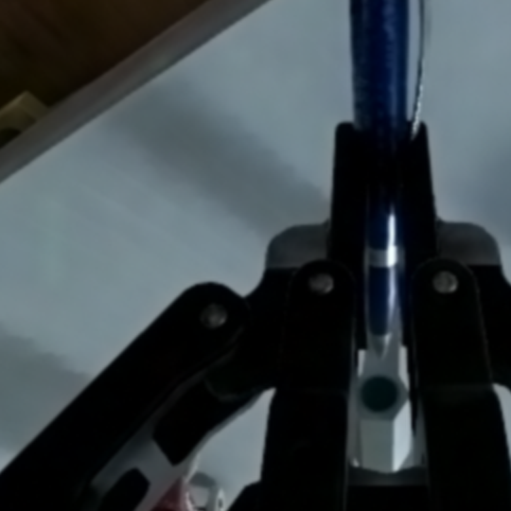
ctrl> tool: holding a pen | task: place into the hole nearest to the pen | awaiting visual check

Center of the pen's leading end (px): [380, 356]
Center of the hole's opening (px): [378, 393]
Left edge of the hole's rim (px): [360, 394]
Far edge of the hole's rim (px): [378, 377]
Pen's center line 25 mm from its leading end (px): [380, 302]
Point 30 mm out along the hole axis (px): [377, 335]
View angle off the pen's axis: 35°
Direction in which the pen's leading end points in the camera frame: [0.00, 0.78, 0.62]
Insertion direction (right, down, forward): [0.01, 0.78, 0.62]
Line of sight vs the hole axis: 32°
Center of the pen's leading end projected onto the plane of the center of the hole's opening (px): [381, 395]

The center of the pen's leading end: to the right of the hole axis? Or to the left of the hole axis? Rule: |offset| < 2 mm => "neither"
neither

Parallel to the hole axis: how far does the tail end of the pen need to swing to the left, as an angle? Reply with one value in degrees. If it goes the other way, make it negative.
0

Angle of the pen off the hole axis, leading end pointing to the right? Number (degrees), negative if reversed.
0
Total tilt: 0°
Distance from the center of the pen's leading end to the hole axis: 0.9 mm
